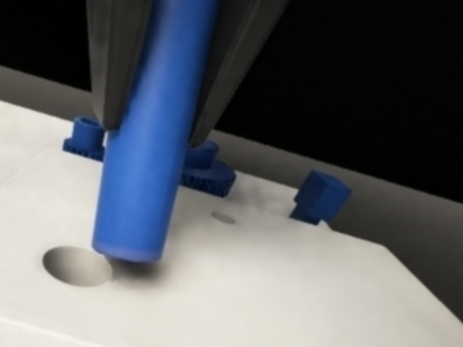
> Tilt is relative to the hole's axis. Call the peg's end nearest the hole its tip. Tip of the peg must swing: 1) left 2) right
1

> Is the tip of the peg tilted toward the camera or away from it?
toward

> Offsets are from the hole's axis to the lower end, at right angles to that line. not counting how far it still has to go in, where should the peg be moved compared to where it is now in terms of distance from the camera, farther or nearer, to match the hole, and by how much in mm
farther, 2.7 mm

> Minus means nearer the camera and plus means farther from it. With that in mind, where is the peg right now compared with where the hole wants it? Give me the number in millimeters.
-2.7 mm

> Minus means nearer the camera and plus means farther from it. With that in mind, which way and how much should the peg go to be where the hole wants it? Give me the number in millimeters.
+2.7 mm

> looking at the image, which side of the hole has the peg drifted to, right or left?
right
